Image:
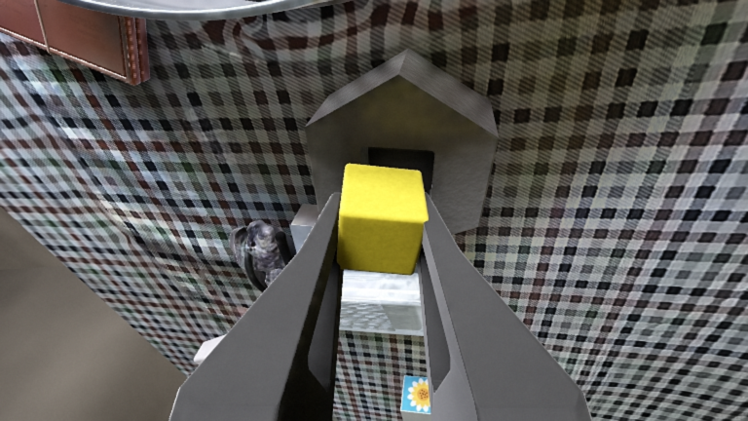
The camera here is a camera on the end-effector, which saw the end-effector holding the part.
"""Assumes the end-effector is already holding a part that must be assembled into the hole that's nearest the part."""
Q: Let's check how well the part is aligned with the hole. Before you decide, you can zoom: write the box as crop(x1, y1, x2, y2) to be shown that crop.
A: crop(260, 70, 460, 270)
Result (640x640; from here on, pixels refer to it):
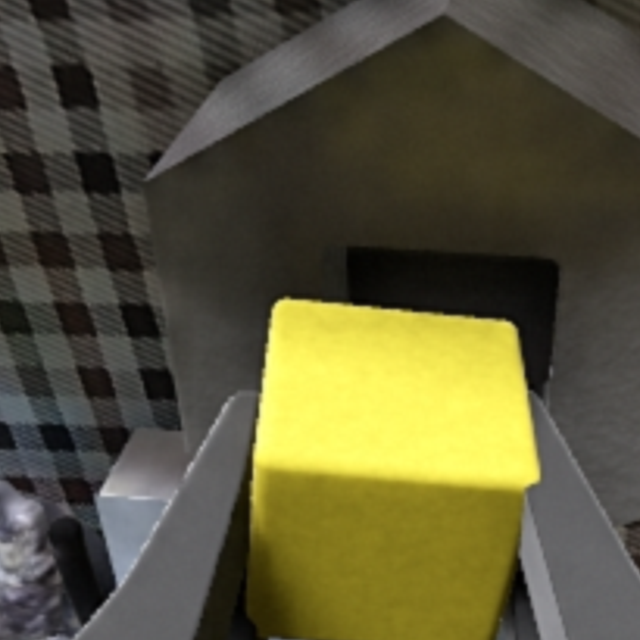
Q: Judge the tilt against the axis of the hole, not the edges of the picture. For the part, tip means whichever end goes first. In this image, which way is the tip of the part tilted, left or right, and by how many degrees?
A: Left, 9 degrees
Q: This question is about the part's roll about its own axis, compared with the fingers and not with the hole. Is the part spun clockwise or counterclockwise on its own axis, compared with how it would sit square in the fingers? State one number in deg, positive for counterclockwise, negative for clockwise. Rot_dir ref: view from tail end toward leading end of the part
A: -8
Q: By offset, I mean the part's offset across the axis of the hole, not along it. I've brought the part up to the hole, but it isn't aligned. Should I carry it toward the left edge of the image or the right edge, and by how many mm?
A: The right edge, 5 mm
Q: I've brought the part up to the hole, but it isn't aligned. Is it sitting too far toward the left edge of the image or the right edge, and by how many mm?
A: The left edge, 5 mm
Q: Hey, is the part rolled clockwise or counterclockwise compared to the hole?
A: clockwise
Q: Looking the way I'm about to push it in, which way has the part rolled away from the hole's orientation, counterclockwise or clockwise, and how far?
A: Clockwise, 8°.
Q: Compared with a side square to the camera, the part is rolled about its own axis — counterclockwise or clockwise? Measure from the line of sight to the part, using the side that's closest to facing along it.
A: clockwise
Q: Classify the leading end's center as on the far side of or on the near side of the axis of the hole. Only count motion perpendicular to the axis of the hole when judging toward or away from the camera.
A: near side
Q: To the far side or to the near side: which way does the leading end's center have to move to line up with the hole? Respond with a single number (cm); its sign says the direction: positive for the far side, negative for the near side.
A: 0.4
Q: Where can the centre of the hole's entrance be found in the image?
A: (436, 352)
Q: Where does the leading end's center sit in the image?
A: (383, 399)
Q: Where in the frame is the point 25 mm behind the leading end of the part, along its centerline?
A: (380, 554)
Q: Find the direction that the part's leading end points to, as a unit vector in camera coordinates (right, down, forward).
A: [0.02, -0.66, 0.75]
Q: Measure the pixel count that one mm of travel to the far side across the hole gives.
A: 6.2
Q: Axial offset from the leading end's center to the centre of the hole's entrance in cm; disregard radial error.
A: 1.8 cm
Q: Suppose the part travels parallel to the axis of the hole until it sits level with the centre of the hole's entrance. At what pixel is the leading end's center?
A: (405, 318)
